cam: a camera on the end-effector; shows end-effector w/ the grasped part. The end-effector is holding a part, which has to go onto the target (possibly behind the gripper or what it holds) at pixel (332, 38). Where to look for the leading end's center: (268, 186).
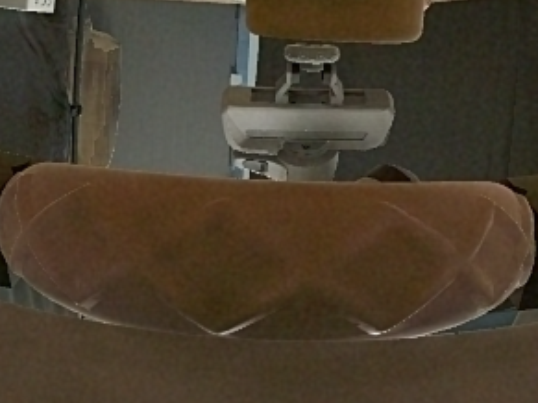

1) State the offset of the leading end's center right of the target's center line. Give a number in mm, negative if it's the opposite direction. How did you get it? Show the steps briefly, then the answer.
Leading end at (268, 186), target at (332, 38)
Gap along the axis ≈ 22.9 mm
Pushed straight on, it lands at (275, 35)
Its miss has a component of 57.1 px left
Scale that way ≈ 6.84 px/mm
Offset = 57.1 / 6.84 = 8.3 mm
Answer: -8.3
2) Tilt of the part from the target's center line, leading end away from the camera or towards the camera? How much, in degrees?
Away, 19°
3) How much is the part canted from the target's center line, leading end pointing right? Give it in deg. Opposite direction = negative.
-1
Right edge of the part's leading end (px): (495, 182)
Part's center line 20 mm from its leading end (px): (263, 314)
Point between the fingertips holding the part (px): (267, 213)
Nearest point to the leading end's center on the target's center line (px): (324, 189)
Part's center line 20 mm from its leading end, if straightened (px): (263, 299)
